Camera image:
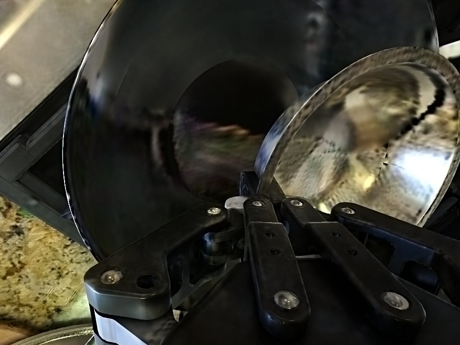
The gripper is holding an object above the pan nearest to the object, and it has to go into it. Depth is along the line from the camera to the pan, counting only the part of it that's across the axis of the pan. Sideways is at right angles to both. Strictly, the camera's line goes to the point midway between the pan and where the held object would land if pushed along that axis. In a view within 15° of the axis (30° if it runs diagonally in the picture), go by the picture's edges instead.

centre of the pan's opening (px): (276, 166)
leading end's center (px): (308, 158)
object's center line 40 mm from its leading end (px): (354, 182)
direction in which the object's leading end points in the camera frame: [-0.35, -0.43, 0.83]
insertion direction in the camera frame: [-0.35, -0.45, 0.82]
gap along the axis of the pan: 7.1 mm
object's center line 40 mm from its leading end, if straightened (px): (354, 183)
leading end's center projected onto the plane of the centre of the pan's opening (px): (302, 154)
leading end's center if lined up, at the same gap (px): (282, 170)
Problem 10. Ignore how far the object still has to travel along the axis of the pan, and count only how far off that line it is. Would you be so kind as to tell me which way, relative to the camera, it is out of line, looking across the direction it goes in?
Away from the camera
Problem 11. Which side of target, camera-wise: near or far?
Far.
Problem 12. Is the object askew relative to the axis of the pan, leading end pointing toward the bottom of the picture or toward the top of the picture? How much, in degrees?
down, 1°
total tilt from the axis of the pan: 1°
